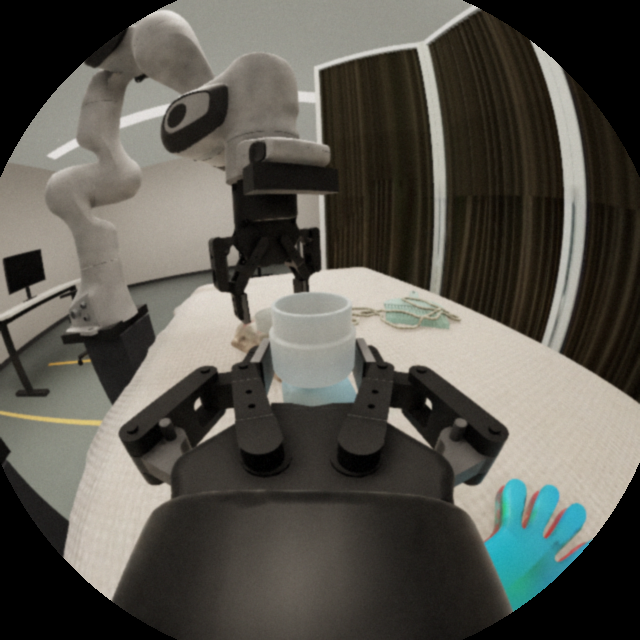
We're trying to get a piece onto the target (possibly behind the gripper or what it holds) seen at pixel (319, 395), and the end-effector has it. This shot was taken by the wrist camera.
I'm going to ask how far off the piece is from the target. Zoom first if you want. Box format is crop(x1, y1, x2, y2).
crop(210, 230, 440, 460)
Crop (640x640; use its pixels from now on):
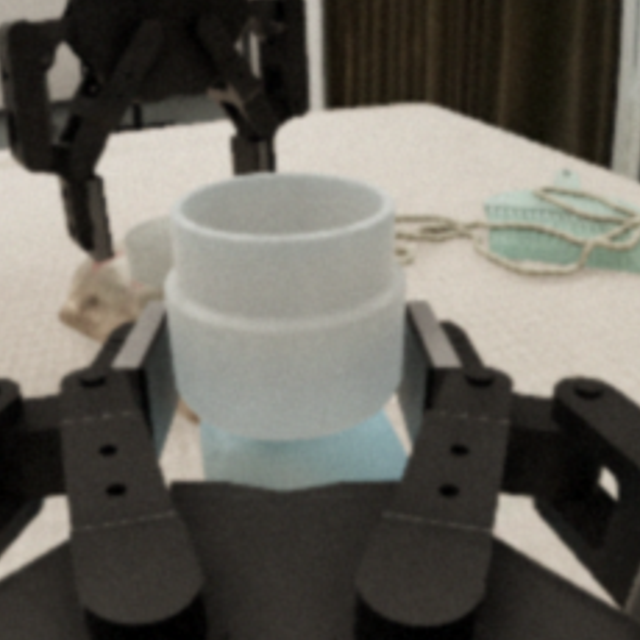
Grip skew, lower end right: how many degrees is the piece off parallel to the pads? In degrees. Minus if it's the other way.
1.5
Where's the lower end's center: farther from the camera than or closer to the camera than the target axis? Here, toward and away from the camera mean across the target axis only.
Closer
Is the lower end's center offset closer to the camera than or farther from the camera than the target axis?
Closer
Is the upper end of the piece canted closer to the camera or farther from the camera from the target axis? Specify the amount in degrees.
0.7 degrees farther
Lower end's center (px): (288, 375)
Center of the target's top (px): (305, 460)
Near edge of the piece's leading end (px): (291, 443)
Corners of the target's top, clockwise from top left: (199, 417), (376, 393), (433, 506), (211, 543)
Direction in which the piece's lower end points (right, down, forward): [0.02, 0.93, 0.36]
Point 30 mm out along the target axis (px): (299, 358)
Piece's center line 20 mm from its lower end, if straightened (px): (283, 295)
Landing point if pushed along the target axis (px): (294, 469)
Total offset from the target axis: 4.2 mm
